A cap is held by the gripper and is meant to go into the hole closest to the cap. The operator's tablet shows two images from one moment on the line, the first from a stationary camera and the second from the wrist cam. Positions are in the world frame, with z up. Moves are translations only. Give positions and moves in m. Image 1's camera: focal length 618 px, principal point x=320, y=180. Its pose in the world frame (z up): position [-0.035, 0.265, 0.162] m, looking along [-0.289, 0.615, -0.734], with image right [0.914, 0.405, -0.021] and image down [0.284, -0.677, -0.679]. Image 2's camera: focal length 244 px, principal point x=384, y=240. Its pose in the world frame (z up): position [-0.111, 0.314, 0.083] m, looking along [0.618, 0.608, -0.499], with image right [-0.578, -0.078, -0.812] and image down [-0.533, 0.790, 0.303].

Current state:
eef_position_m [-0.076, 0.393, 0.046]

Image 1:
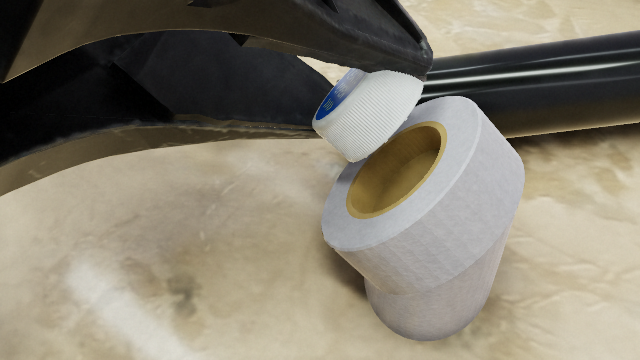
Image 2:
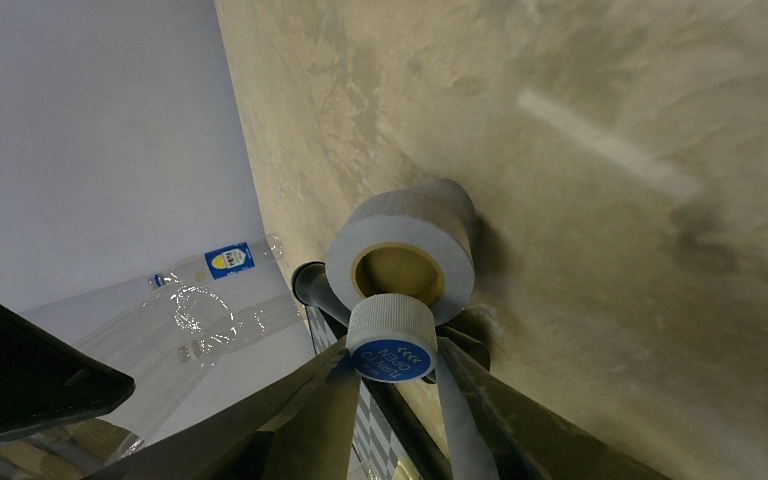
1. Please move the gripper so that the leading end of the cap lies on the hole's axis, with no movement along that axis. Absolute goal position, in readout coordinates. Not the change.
[-0.075, 0.381, 0.046]

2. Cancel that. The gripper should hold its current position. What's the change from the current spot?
[0.000, 0.000, 0.000]
